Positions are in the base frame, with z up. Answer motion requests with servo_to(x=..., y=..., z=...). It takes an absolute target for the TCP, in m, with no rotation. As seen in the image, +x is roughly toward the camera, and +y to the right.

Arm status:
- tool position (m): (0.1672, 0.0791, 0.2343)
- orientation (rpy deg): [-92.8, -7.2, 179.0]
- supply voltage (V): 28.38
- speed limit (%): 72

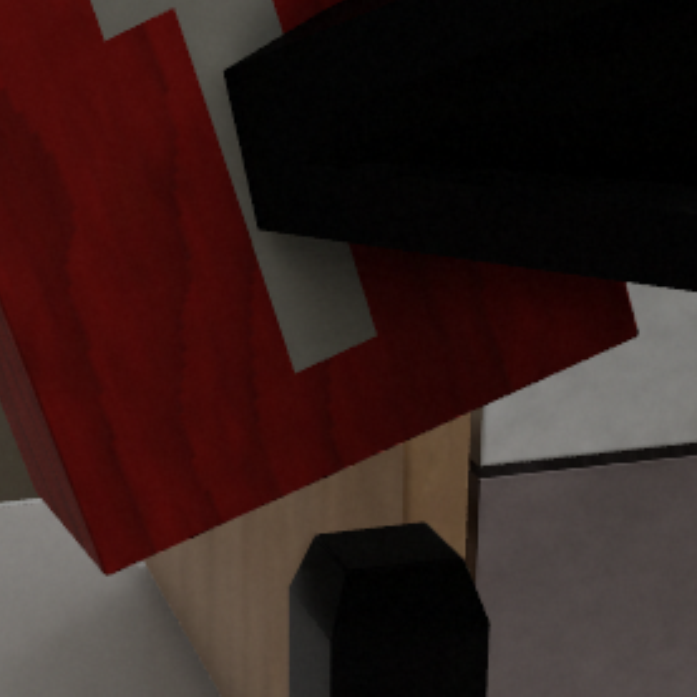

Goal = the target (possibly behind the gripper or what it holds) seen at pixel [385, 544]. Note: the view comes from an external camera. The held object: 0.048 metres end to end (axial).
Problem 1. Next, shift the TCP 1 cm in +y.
servo_to(x=0.1672, y=0.0891, z=0.2343)
